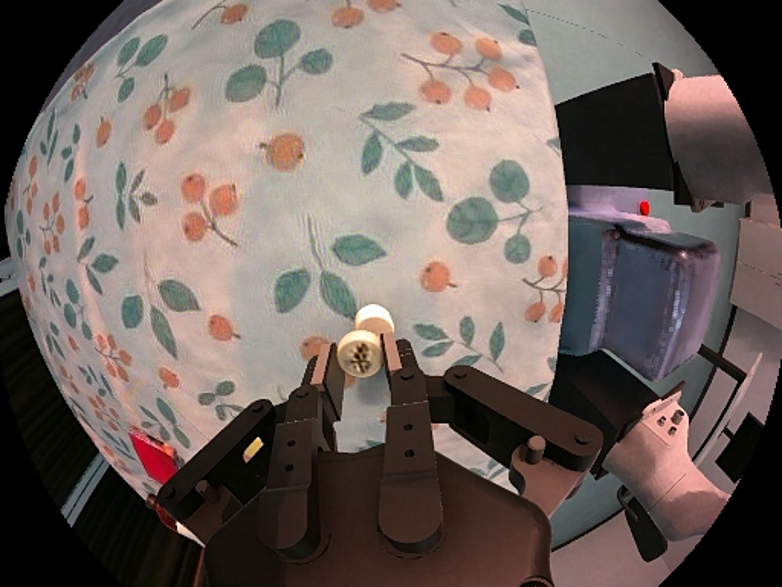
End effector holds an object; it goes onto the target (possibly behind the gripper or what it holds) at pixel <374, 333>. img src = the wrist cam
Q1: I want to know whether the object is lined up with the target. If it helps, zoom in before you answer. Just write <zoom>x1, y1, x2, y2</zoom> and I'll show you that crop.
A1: <zoom>280, 250, 440, 410</zoom>
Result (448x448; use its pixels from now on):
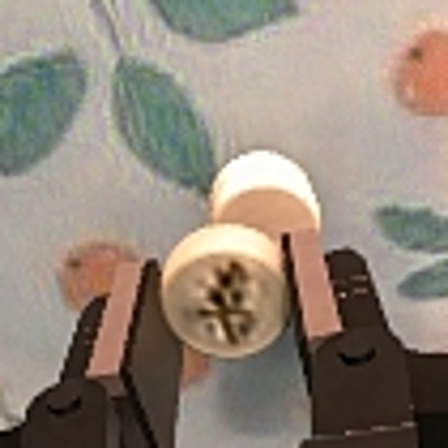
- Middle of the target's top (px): (265, 233)
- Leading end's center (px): (228, 279)
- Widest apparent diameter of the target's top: 108 px
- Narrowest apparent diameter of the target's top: 96 px
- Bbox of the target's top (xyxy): [211, 182, 319, 280]
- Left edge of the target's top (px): (210, 234)
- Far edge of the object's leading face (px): (230, 333)
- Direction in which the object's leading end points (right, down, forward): [-0.08, -0.29, 0.95]
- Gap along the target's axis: 0.023 m
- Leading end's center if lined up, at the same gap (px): (269, 288)
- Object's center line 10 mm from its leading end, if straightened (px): (227, 308)
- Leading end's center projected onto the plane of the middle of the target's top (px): (229, 224)

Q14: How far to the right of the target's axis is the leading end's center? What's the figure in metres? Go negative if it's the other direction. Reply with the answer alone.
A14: -0.008

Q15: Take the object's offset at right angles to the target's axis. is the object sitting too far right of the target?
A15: no

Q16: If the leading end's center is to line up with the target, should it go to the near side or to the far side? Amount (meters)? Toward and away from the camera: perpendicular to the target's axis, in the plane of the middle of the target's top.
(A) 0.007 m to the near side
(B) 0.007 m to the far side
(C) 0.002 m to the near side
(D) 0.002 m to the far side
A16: D
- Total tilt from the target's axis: 2 degrees
